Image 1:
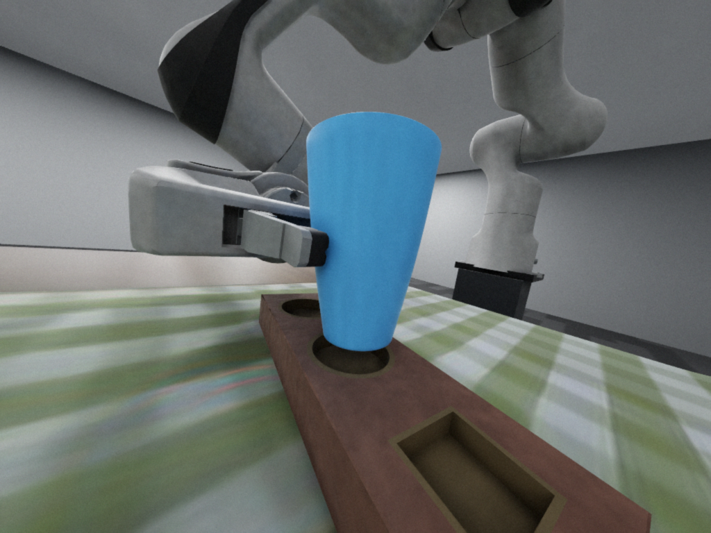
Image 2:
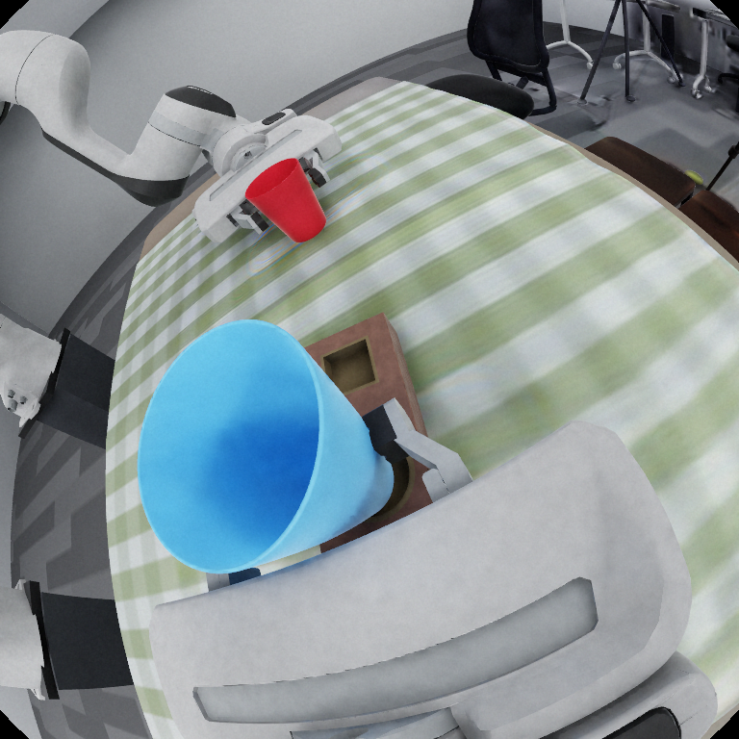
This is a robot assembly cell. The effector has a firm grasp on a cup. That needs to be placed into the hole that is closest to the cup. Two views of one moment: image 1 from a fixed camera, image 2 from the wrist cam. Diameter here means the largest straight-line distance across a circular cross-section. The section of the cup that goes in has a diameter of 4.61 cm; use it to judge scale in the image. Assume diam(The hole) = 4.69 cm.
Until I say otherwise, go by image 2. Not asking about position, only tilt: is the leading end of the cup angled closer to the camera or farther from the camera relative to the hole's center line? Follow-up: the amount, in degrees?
4 degrees farther
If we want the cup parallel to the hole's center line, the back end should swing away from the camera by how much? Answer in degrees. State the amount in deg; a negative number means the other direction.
4
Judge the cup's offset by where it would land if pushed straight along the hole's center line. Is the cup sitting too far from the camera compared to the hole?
Yes
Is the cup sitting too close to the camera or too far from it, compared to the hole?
Too far
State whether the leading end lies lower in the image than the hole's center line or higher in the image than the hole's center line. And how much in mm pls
4.8 mm lower
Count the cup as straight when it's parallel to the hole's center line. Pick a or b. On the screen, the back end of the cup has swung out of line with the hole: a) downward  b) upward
a
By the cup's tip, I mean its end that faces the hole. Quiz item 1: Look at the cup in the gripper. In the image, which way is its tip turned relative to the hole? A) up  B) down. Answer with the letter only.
A
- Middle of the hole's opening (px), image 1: (351,349)
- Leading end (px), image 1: (357,336)
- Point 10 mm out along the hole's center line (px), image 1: (353,333)
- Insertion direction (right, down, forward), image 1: [-0.14, 0.98, 0.13]
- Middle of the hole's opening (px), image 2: (369,476)
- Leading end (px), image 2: (357,480)
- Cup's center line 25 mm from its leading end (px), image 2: (337,475)
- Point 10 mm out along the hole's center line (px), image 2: (362,473)
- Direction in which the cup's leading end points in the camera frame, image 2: [0.35, 0.38, 0.86]
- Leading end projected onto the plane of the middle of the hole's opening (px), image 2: (362,482)
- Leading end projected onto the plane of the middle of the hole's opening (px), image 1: (355,345)
